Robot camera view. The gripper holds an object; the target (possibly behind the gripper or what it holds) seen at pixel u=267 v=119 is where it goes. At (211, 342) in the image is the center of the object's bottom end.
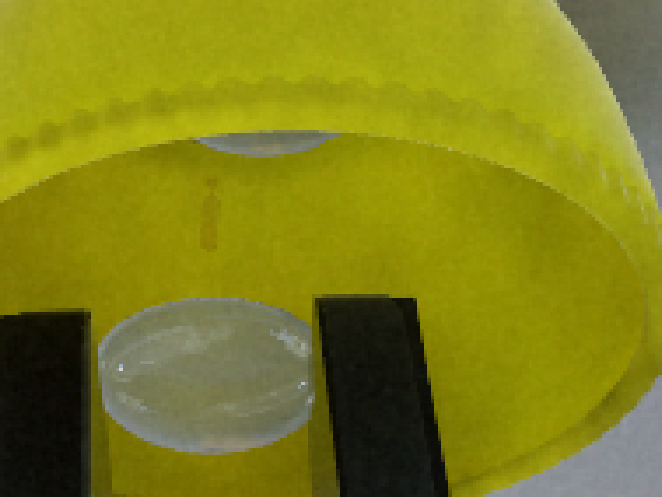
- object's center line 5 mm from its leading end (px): (214, 402)
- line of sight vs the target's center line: 52°
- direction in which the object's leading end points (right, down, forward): [0.02, -0.78, 0.63]
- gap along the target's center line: 18.9 mm
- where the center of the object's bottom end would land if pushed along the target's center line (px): (203, 150)
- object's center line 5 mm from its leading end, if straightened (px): (213, 399)

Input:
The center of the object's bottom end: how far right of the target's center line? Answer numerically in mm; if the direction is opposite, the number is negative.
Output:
-5.6

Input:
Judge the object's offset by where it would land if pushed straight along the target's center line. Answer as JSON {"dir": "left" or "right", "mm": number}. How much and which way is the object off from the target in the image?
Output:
{"dir": "left", "mm": 5.6}

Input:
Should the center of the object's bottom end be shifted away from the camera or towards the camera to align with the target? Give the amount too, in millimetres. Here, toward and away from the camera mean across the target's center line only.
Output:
towards, 4.0 mm

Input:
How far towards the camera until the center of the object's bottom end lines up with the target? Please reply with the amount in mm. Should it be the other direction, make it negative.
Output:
+4.0

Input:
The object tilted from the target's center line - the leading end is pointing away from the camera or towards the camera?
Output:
towards
